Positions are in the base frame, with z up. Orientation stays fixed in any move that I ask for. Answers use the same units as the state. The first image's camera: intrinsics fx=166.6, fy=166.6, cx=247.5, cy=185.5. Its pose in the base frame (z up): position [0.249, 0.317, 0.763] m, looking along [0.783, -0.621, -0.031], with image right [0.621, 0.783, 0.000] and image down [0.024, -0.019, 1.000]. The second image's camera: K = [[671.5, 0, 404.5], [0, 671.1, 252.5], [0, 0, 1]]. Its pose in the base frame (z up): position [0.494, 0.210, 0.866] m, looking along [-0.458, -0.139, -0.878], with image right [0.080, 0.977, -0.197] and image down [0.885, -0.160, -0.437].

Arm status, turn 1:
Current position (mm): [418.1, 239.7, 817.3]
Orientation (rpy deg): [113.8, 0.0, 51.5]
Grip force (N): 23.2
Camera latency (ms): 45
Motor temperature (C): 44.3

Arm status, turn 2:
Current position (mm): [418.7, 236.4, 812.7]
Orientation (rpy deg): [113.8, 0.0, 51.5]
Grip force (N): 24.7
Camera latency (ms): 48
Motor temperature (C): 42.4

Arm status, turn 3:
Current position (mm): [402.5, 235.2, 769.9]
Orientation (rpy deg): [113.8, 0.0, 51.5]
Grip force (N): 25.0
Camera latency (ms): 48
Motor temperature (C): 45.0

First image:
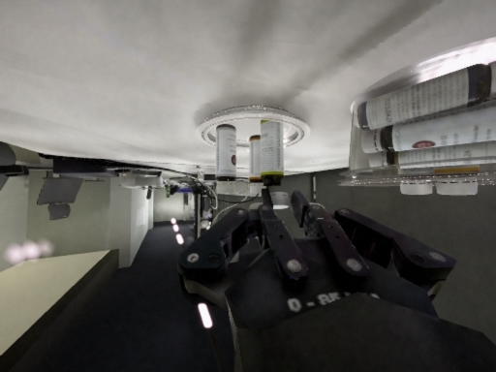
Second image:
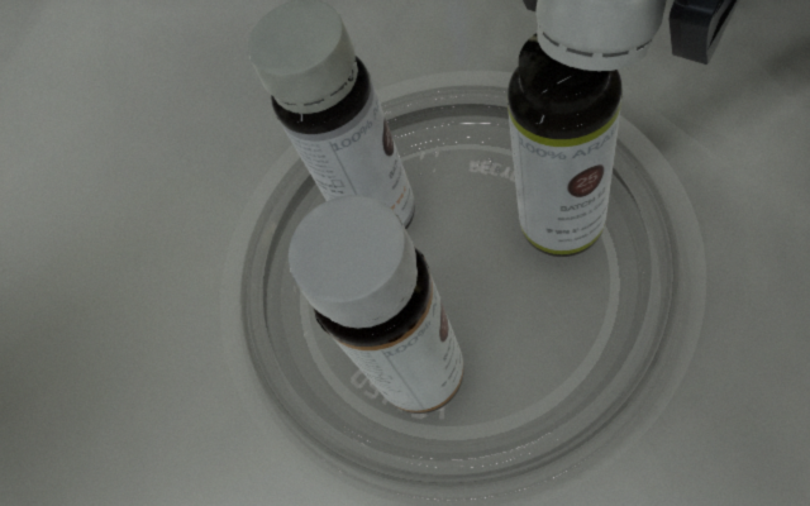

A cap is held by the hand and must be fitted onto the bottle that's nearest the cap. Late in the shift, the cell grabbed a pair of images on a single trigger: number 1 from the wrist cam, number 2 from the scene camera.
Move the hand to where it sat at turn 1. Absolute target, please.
[418.1, 239.7, 817.3]
